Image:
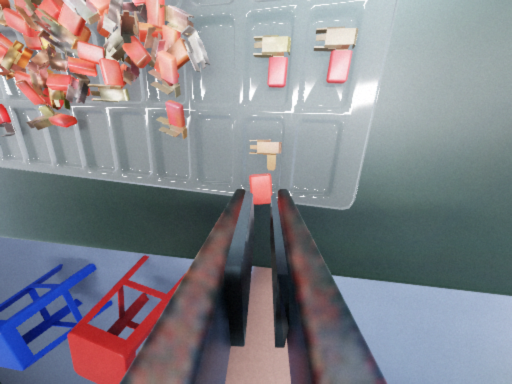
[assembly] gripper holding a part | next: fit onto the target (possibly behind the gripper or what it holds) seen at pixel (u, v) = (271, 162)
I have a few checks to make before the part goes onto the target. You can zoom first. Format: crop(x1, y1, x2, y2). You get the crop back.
crop(210, 120, 310, 220)
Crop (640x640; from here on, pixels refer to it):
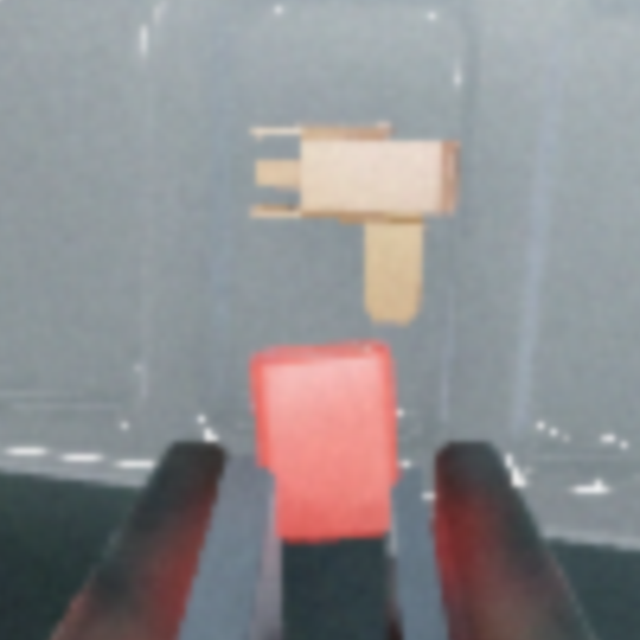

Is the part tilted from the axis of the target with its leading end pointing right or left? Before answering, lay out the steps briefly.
Leading end at (328, 430)
10 mm back along its center line: (325, 487)
If it were straight, that would be at (292, 480)
The difference has a component of 32.5 px right
At about 18.46 px/mm, that's 32.5 / 18.46 = 1.8 mm
Its tail end leans asin(1.8 / 10) = 10° that way, so its leading end points left
Answer: Left

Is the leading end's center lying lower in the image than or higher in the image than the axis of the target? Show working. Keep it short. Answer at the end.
Leading end at (328, 430), target at (391, 273)
Gap along the axis ≈ 25.1 mm
Pushed straight on, it lands at (390, 346)
Its miss has a component of 72.9 px down in the image
Scale that way ≈ 12.57 px/mm
Offset = 72.9 / 12.57 = 5.8 mm
Answer: Lower
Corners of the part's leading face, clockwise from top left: (254, 345), (389, 336), (400, 511), (271, 519)
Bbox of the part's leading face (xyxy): [254, 336, 400, 519]
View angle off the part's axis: 18°
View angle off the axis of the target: 12°
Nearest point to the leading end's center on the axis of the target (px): (329, 336)
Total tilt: 10°
